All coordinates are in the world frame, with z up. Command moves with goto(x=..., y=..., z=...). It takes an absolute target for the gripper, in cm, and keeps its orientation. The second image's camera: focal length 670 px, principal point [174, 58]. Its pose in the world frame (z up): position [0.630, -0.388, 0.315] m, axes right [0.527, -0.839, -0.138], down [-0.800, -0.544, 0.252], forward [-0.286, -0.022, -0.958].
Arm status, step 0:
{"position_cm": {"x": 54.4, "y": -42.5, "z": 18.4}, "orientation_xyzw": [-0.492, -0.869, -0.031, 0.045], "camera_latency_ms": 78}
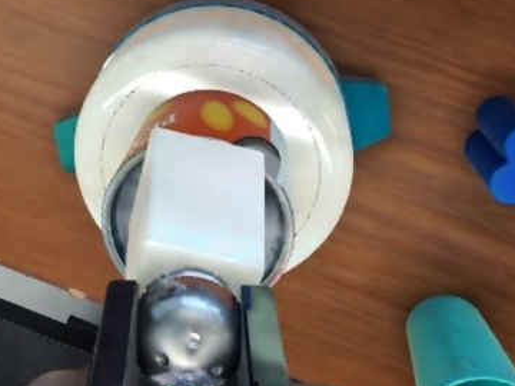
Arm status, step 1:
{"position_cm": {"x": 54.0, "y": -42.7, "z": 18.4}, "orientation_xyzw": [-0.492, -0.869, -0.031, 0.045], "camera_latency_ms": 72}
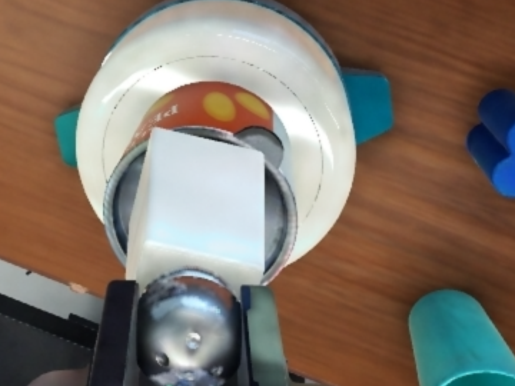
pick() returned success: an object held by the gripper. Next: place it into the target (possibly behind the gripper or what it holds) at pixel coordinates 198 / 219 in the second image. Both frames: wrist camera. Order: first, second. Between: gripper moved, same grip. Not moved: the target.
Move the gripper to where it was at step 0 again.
goto(x=54.4, y=-42.5, z=18.4)

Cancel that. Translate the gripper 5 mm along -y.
goto(x=54.0, y=-43.2, z=18.4)
